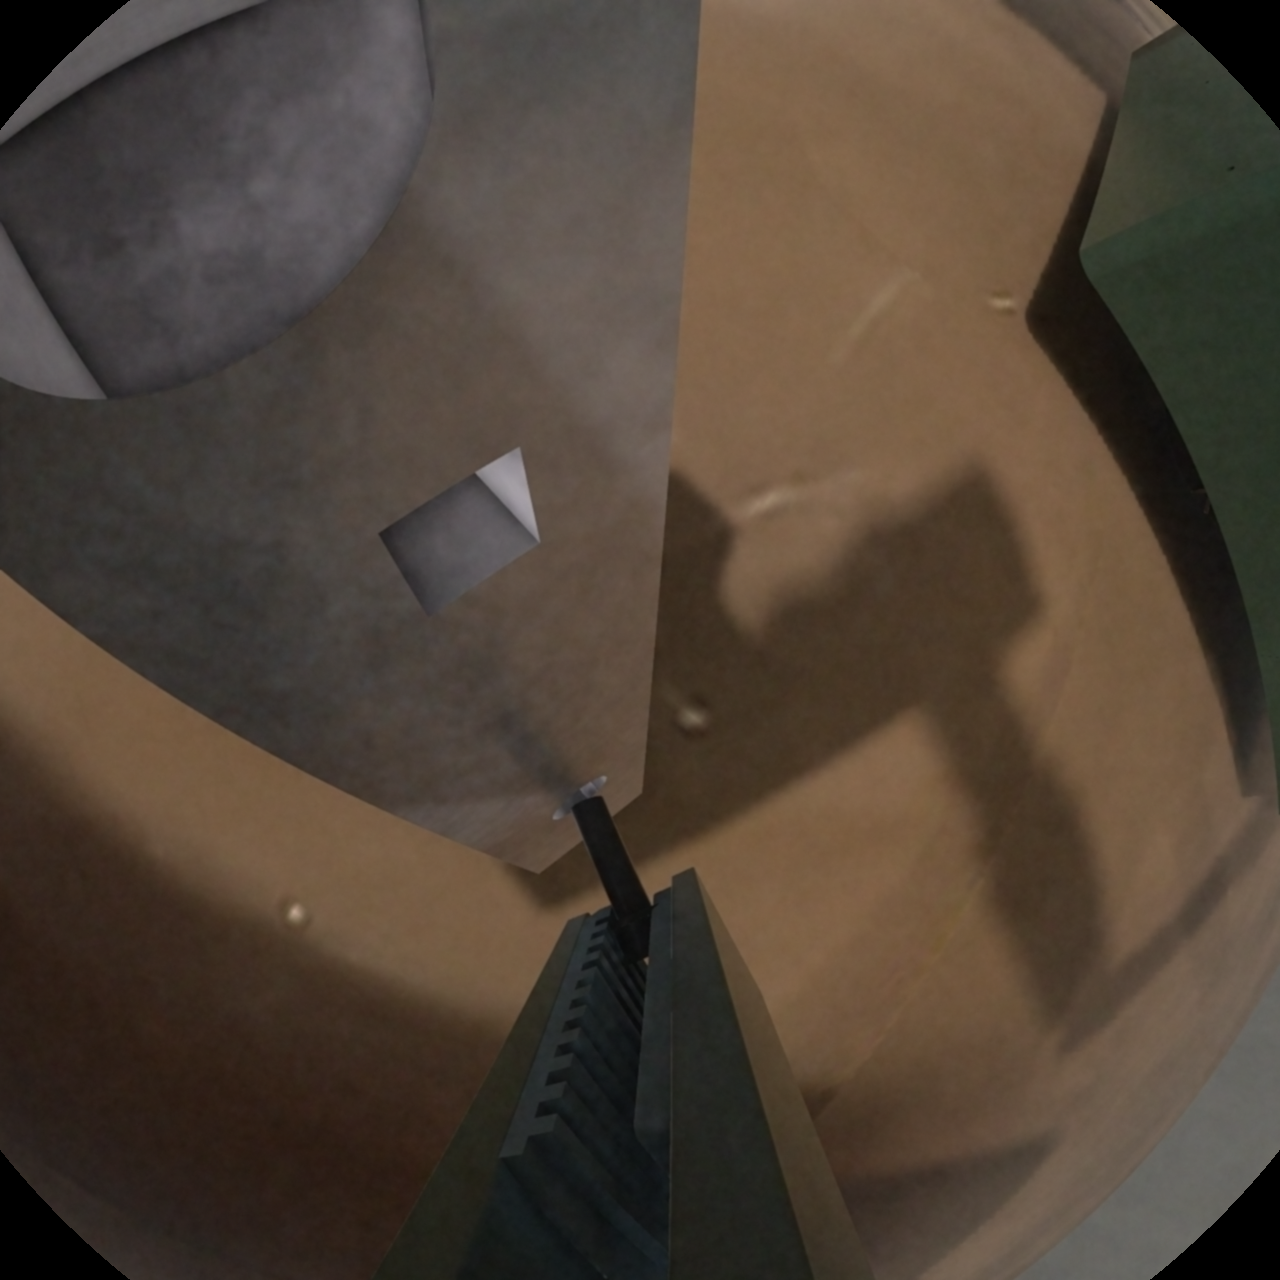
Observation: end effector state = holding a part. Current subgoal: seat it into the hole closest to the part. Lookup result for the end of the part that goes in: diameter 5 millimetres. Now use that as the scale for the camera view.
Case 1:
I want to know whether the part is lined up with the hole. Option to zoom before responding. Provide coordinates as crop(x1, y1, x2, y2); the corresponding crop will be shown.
crop(470, 760, 740, 1030)
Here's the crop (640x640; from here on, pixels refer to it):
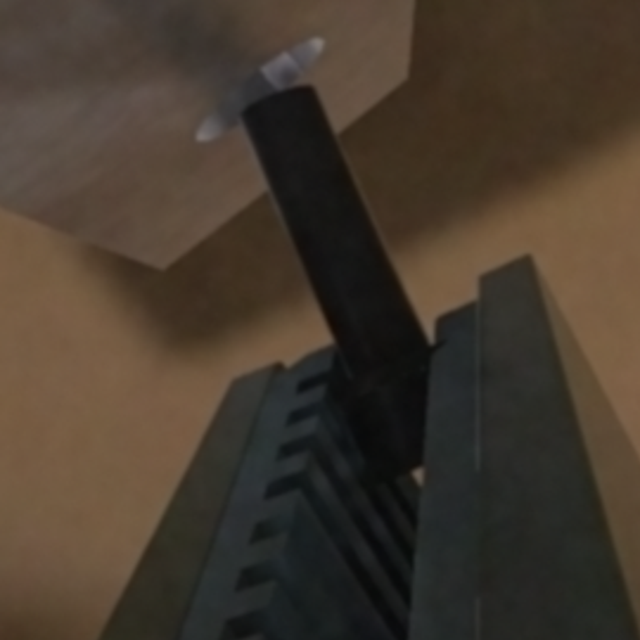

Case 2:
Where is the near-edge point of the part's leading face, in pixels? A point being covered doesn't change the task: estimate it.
(270, 93)

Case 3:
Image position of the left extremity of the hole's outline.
(197, 141)

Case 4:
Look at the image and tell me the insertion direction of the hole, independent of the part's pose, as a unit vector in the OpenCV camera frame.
[-0.64, -0.69, 0.34]

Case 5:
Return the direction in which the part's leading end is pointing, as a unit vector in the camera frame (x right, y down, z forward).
[-0.40, -0.79, 0.46]

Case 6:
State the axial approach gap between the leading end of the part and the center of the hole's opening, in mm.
2 mm

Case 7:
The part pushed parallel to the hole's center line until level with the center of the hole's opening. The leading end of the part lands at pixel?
(260, 82)

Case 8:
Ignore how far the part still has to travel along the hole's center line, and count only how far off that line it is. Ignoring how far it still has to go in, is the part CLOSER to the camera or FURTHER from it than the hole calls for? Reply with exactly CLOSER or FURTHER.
CLOSER

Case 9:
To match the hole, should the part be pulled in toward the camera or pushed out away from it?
Pushed out

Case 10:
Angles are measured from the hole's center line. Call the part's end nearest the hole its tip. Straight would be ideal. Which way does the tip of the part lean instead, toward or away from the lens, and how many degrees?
Away from the lens, 4°

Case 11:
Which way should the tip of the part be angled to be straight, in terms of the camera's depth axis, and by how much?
Toward the camera, 4°

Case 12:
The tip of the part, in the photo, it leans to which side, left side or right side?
right
